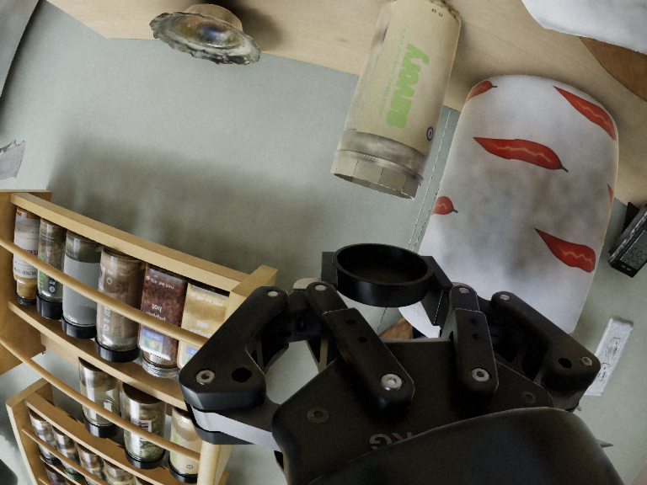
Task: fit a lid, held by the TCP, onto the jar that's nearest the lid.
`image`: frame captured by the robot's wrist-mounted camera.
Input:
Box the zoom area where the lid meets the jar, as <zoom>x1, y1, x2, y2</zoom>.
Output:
<zoom>280, 130, 510, 360</zoom>
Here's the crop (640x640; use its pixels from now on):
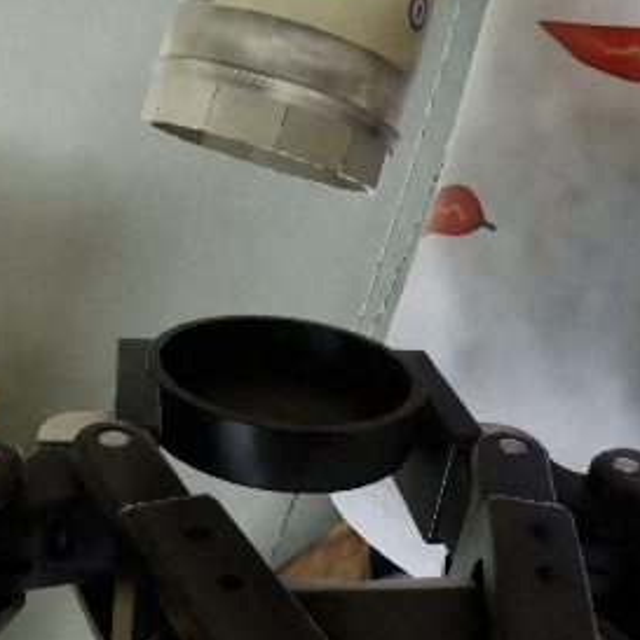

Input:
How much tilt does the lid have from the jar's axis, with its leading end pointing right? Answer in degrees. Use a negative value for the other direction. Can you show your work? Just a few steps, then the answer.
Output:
Leading end at x=287, y=365
10 mm back along its center line: x=279, y=414
If it were straight, that would be at x=269, y=417
The difference has a component of 10.0 px right
At about 5.5 px/mm, that's 10.0 / 5.5 = 1.8 mm
Its rear end leans asin(1.8 / 10) = 10° that way, so its leading end points left
So: -10

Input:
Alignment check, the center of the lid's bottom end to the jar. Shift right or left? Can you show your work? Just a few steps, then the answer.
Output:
Leading end at x=287, y=365, jar at x=259, y=157
Gap along the axis ≈ 33.6 mm
Pushed straight on, it lands at x=345, y=184
Its miss has a component of 89.9 px right
Scale that way ≈ 5.68 px/mm
Offset = 89.9 / 5.68 = 15.8 mm
So: Left

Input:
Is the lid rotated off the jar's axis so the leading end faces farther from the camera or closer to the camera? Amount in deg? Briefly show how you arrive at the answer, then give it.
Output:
If it were straight, the lid would be seen about 98° from end-on
It's seen about 113° from end-on
Its rear end leans 113 - 98 = 15° farther from the camera, so its leading end points closer to the camera
So: 15° closer

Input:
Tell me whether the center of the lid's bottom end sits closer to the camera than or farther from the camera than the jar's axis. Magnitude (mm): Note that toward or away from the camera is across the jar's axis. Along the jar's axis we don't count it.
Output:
Unclear from this view: somewhere between 6.0 mm closer and 13.0 mm farther. I'd look again from closer, or from another side.

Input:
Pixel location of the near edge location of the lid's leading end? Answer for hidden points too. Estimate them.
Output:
x=281, y=429

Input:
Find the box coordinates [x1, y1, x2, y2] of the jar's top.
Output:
[142, 118, 376, 195]

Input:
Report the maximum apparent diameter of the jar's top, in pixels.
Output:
246

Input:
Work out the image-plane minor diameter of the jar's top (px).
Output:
20

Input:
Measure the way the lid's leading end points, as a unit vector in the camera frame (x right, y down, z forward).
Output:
[0.06, -0.93, -0.35]
